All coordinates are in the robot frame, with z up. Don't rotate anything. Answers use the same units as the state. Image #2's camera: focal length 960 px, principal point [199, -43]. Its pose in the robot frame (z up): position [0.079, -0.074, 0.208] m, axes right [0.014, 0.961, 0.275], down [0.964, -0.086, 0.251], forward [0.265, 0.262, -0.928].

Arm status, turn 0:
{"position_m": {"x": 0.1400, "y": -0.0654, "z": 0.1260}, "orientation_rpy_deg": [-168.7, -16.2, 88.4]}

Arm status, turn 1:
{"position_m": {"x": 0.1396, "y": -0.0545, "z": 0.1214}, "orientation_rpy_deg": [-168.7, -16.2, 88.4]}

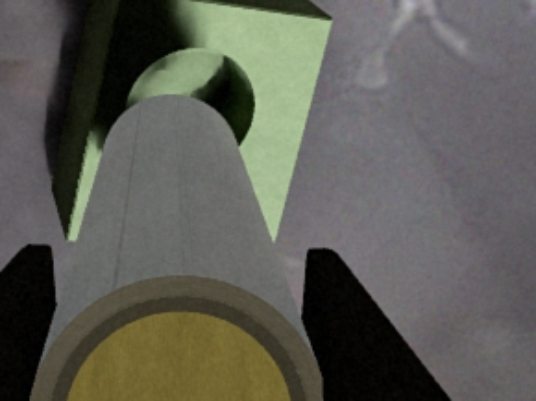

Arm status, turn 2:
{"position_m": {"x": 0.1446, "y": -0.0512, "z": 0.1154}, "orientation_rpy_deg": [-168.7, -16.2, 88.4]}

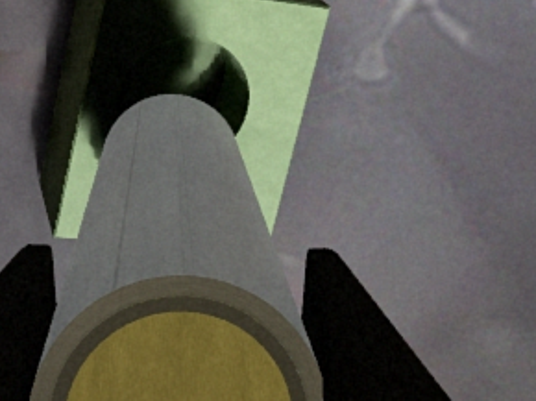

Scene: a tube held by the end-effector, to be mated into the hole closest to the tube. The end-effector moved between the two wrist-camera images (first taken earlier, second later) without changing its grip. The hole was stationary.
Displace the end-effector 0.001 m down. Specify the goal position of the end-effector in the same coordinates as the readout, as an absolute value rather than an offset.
{"x": 0.1446, "y": -0.0512, "z": 0.1144}
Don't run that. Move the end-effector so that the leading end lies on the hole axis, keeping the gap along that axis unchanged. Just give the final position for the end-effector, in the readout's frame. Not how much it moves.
{"x": 0.1339, "y": -0.0471, "z": 0.1154}
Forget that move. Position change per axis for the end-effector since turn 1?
{"x": 0.0050, "y": 0.0033, "z": -0.0060}
